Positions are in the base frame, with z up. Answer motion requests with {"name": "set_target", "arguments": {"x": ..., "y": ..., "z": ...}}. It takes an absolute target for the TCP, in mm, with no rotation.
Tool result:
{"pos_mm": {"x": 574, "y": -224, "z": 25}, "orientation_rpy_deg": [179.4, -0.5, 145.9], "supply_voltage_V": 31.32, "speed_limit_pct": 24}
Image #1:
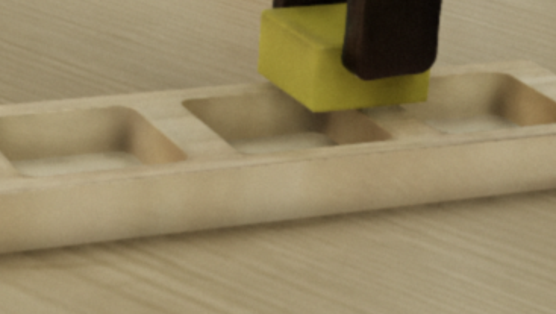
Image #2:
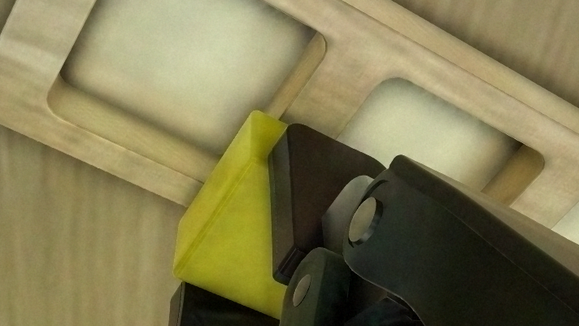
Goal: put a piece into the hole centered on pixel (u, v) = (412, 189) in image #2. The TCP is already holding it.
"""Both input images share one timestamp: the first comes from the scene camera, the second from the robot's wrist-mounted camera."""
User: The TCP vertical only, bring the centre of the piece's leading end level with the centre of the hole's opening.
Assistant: {"name": "set_target", "arguments": {"x": 574, "y": -224, "z": 24}}

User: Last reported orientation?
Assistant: [179.4, -0.5, 145.9]

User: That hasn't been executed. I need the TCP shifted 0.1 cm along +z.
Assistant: {"name": "set_target", "arguments": {"x": 574, "y": -224, "z": 26}}
